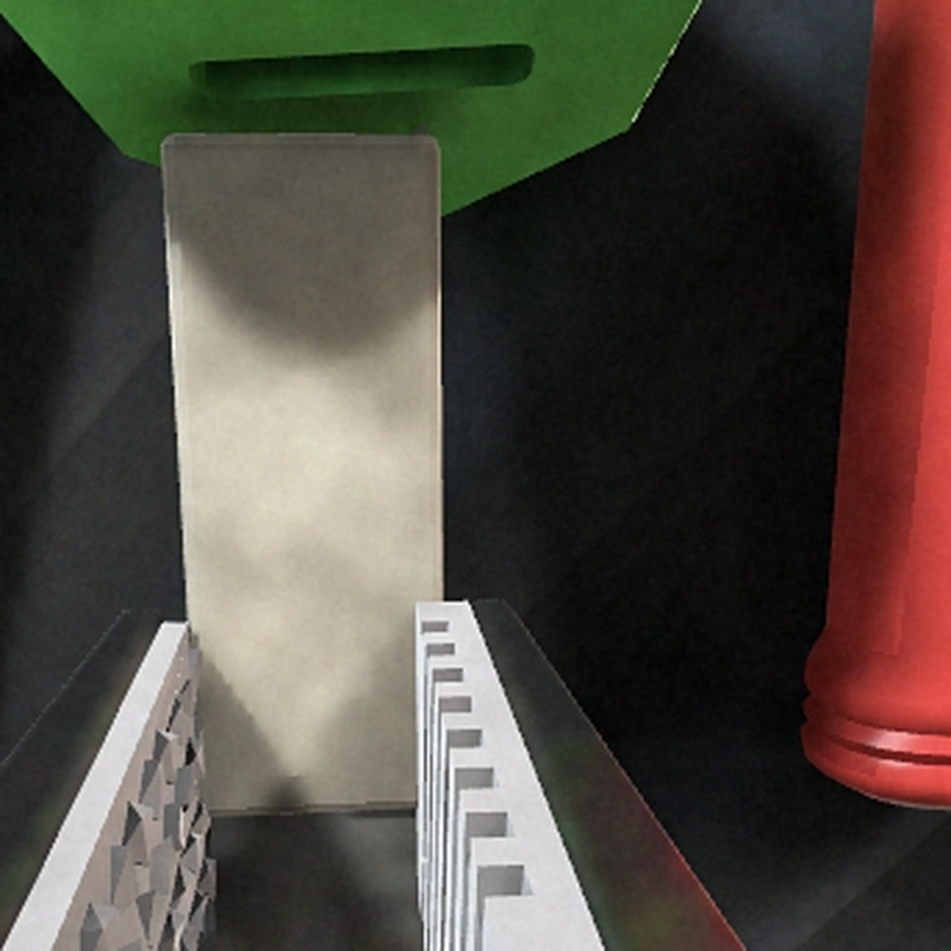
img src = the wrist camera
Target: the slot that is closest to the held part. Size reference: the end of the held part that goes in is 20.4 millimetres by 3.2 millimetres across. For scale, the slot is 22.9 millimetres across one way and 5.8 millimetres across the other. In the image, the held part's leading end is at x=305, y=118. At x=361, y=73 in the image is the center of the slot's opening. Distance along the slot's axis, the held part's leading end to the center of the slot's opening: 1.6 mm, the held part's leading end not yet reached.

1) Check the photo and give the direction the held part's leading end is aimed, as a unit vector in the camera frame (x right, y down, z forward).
[0.00, -0.99, -0.17]

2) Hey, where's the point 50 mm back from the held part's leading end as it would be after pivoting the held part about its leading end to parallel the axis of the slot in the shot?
x=324, y=794

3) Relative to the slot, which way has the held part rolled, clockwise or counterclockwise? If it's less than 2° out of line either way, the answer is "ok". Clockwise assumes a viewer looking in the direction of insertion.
clockwise

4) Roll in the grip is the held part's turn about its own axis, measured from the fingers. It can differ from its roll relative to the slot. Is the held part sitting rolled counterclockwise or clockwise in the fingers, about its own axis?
clockwise

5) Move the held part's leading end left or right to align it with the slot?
right

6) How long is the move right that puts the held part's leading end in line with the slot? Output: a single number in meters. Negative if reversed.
0.0039

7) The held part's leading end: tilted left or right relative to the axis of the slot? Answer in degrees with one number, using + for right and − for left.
1

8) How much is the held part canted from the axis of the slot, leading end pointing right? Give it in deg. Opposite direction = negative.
1

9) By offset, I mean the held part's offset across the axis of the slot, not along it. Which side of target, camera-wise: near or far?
Far.

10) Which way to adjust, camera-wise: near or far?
Near.
